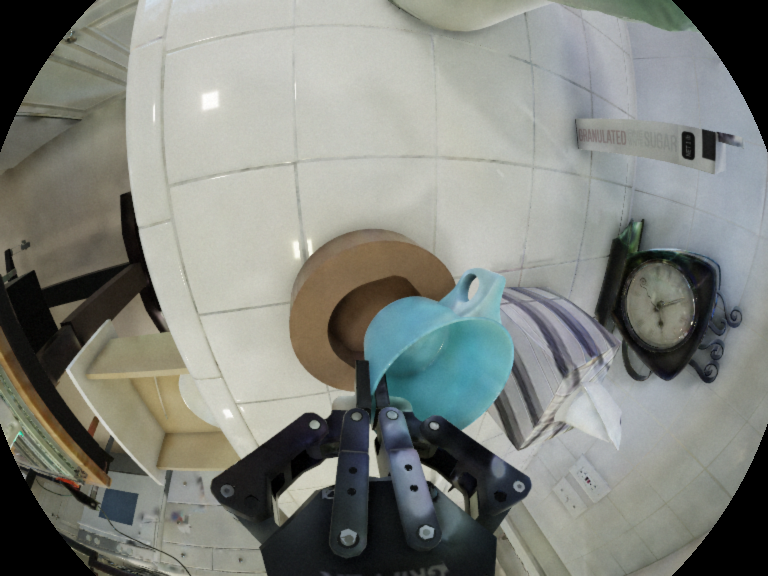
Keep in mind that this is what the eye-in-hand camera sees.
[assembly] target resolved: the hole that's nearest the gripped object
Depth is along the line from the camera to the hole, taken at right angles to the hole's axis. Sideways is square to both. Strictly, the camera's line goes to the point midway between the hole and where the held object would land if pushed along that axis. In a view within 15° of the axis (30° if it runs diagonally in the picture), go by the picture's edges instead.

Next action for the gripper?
Tilt the gripped object's tail end 4° left, pivoting on its leading end. Shift the gripped object 14.2 mm left and 8.3 mm to the near side. Then guide it straight in.
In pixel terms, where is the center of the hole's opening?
(380, 328)
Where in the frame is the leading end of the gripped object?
(406, 336)
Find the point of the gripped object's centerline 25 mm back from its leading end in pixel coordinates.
(420, 354)
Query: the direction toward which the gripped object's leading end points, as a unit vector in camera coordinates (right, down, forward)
[-0.33, -0.36, 0.87]
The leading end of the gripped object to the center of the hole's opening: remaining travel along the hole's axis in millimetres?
13.9 mm
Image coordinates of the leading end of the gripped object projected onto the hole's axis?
(385, 338)
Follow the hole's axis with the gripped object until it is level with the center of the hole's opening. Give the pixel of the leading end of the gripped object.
(400, 326)
